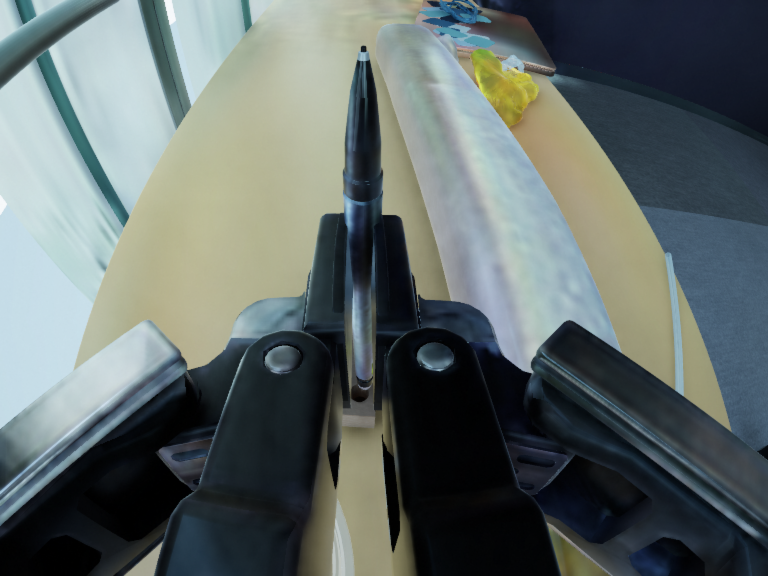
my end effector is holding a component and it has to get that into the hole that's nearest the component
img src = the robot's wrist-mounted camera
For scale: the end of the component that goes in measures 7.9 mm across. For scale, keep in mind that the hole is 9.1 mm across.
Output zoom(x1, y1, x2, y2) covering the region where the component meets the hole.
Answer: zoom(300, 350, 400, 450)
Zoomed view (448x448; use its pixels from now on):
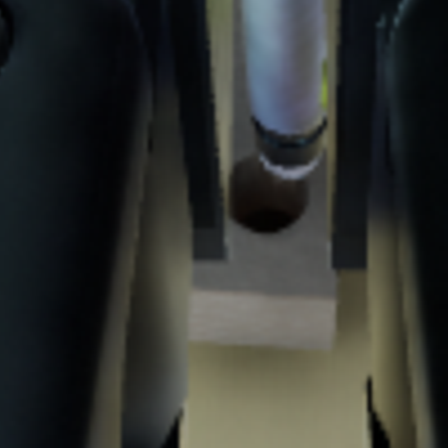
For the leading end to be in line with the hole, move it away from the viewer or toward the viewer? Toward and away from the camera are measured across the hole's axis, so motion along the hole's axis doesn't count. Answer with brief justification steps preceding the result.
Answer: Leading end at [290, 150], hole at [265, 192]
Gap along the axis ≈ 3.0 mm
Pushed straight in, it lands at [290, 159]
Its miss has a component of 32.7 px away from the viewer
Scale that way ≈ 8.92 px/mm
Offset = 32.7 / 8.92 = 3.7 mm
Answer: Toward
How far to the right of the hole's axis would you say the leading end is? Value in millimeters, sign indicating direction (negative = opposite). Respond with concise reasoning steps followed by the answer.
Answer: Leading end at [290, 150], hole at [265, 192]
Gap along the axis ≈ 3.0 mm
Pushed straight in, it lands at [290, 159]
Its miss has a component of 26.6 px to the right
Scale that way ≈ 9.48 px/mm
Offset = 26.6 / 9.48 = 2.8 mm
Answer: 2.8
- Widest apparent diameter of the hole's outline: 86 px
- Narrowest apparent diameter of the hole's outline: 80 px
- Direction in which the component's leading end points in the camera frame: [-0.04, 0.54, 0.84]
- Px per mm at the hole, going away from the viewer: 9.0
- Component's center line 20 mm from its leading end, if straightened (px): [290, 81]
